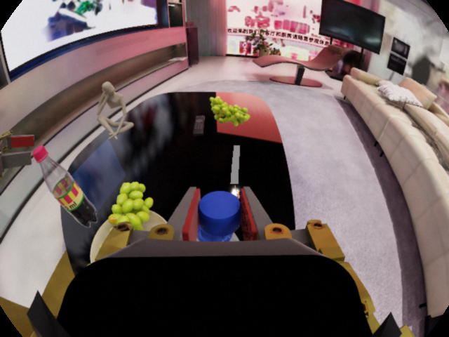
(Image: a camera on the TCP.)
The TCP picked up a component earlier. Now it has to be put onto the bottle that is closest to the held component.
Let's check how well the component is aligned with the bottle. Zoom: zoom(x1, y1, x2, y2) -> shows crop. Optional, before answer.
zoom(160, 180, 260, 280)
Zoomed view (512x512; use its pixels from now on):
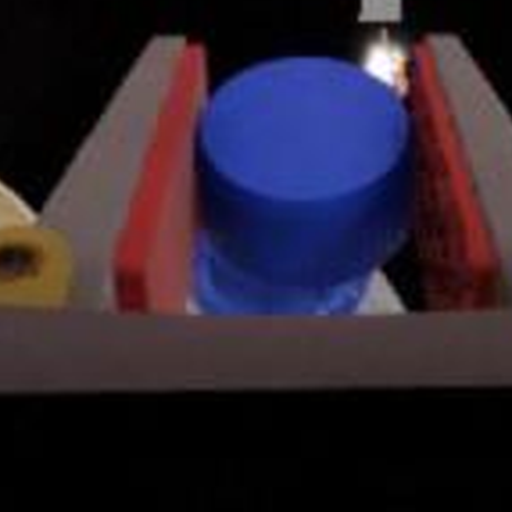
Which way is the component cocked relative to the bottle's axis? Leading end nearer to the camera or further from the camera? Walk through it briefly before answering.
If it were straight, the component would be seen about 30° from end-on
It's seen about 41° from end-on
Its tail end leans 41 - 30 = 11° further from the camera, so its leading end points nearer to the camera
Answer: Nearer
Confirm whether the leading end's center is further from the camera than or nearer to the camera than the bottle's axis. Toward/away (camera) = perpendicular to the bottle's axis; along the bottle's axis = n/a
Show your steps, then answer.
Leading end at [306, 204], bottle at [272, 210]
Gap along the axis ≈ 10.2 mm
Pushed straight on, it lands at [308, 237]
Its miss has a component of 29.8 px nearer to the camera
Scale that way ≈ 5.7 px/mm
Offset = 29.8 / 5.7 = 5.2 mm
Answer: Nearer
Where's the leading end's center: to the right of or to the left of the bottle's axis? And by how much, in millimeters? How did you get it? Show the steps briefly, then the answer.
Leading end at [306, 204], bottle at [272, 210]
Gap along the axis ≈ 10.2 mm
Pushed straight on, it lands at [308, 237]
Its miss has a component of 33.9 px to the right
Scale that way ≈ 6.59 px/mm
Offset = 33.9 / 6.59 = 5.1 mm
Answer: Right, 5.1 mm
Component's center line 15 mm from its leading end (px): [304, 128]
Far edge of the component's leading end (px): [298, 130]
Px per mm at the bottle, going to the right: 6.5
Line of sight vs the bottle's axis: 30°
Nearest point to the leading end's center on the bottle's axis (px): [268, 176]
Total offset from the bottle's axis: 7.3 mm
